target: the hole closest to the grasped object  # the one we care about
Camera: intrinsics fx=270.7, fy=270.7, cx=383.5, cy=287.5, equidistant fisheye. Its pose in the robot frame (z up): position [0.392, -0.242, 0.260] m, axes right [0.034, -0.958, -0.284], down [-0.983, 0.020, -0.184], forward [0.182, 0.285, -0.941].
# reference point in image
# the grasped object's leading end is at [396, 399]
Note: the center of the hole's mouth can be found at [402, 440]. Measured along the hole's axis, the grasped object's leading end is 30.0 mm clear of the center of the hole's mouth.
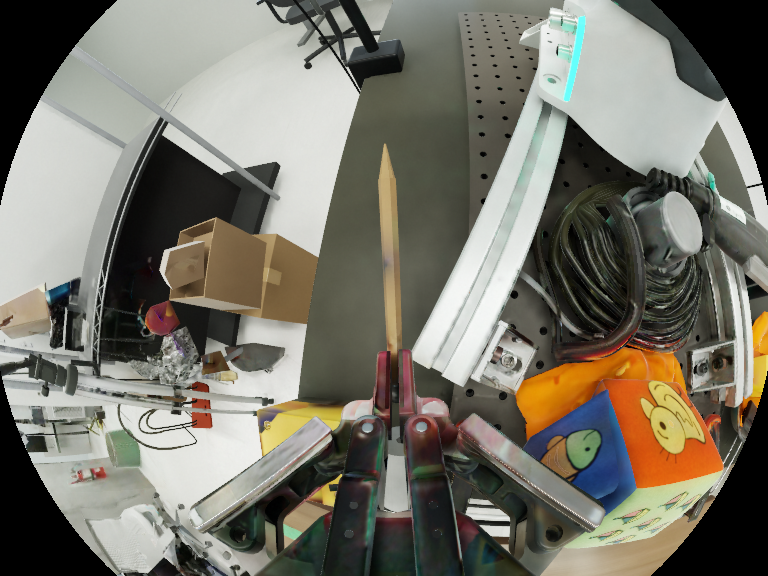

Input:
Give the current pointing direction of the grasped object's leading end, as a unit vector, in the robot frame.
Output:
[-0.88, 0.06, -0.47]
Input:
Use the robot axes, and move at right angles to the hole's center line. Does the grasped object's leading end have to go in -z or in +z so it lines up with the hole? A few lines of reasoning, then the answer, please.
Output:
Move right ≈ 3.1 mm, along [0.06, -0.97, -0.23]
Move away from the camera ≈ 3.8 mm, along [0.24, 0.24, -0.94]
z: 3.1 × -0.23 + 3.8 × -0.94 = -4.3 mm
Final answer: -z
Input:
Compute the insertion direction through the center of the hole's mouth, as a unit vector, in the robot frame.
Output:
[-0.97, 0.00, -0.25]
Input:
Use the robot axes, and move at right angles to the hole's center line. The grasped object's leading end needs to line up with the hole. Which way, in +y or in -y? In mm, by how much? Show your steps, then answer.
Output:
Move right ≈ 3.1 mm, along [0.06, -0.97, -0.23]
Move away from the camera ≈ 3.8 mm, along [0.24, 0.24, -0.94]
y: 3.1 × -0.97 + 3.8 × 0.24 = -2.1 mm
Final answer: -y, 2.1 mm
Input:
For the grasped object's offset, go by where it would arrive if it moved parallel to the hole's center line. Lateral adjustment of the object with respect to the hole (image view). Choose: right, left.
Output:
Right
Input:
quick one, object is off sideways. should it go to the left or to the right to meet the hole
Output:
to the right
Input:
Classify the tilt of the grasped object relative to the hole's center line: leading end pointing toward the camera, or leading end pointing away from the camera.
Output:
Away
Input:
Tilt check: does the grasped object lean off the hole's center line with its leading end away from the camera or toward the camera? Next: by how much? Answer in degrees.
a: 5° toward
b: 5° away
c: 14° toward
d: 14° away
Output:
d
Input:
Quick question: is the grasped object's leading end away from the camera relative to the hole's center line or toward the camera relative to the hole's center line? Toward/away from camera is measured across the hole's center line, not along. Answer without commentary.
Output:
Toward
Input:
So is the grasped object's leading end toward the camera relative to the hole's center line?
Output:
Yes
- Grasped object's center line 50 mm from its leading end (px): [393, 315]
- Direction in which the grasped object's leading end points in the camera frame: [0.05, 0.95, 0.30]
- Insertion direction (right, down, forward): [0.04, 1.00, 0.06]
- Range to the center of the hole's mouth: 16.9 cm
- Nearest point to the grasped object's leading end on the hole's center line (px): [402, 396]
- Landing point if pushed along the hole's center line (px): [397, 443]
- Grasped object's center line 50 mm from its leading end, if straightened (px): [393, 308]
